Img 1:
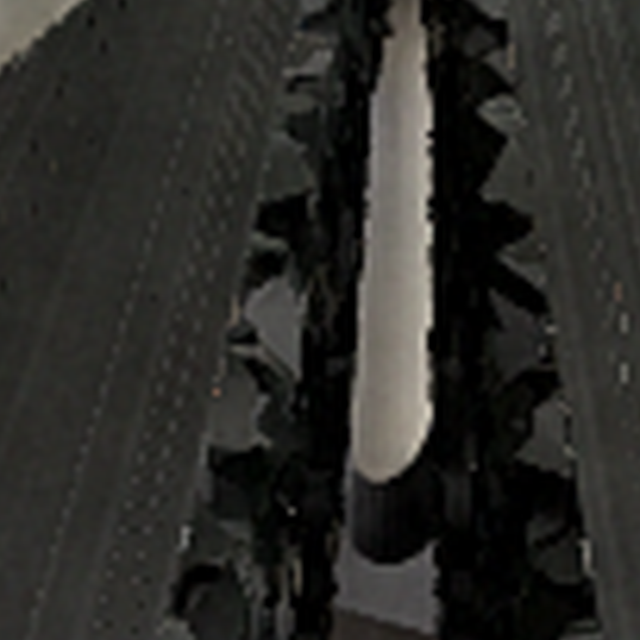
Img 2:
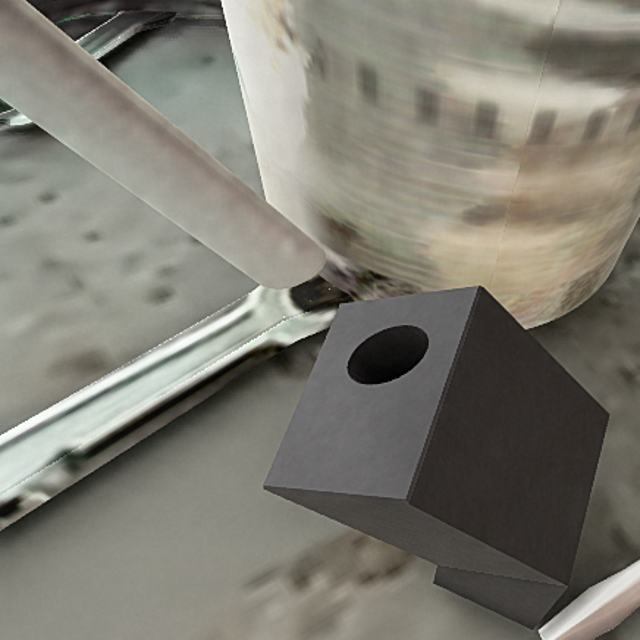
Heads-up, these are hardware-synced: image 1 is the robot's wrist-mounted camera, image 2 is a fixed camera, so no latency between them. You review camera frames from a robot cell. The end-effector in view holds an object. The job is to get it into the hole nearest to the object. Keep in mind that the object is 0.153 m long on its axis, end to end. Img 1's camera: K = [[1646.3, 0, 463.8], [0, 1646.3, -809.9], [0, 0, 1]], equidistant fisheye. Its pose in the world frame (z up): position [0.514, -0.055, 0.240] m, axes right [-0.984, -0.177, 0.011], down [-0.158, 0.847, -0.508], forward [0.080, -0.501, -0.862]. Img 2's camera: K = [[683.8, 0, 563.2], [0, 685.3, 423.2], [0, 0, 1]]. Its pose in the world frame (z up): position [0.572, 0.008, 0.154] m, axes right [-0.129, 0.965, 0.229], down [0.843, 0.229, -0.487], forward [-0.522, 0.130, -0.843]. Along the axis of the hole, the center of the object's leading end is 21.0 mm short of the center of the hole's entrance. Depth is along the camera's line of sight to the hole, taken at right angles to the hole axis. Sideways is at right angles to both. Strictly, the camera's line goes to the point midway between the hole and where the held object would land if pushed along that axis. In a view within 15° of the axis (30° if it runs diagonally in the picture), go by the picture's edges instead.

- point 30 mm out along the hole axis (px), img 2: (221, 232)
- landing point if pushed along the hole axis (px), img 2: (402, 352)
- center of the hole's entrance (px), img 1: (400, 496)
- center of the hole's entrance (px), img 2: (386, 354)
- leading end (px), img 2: (296, 271)

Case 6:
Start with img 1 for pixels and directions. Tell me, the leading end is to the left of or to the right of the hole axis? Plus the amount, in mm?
0.9 mm left

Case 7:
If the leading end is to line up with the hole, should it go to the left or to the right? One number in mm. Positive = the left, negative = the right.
-0.9
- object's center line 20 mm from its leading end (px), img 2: (153, 160)
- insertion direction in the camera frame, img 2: [0.49, 0.43, 0.76]

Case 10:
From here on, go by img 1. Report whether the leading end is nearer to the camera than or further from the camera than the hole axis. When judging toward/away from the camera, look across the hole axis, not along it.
nearer
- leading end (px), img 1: (391, 428)
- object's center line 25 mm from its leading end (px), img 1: (396, 283)
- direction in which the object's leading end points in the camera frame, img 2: [0.49, 0.44, 0.75]
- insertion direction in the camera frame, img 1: [-0.03, 0.96, 0.29]
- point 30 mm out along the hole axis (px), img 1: (402, 351)

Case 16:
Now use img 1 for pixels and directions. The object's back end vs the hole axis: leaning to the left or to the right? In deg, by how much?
1° right
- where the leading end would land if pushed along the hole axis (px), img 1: (391, 523)

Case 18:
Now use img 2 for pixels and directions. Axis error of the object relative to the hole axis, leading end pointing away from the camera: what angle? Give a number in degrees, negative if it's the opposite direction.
-1

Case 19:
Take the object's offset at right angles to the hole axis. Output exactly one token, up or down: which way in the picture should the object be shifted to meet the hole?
down

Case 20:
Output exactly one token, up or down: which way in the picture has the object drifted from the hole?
up
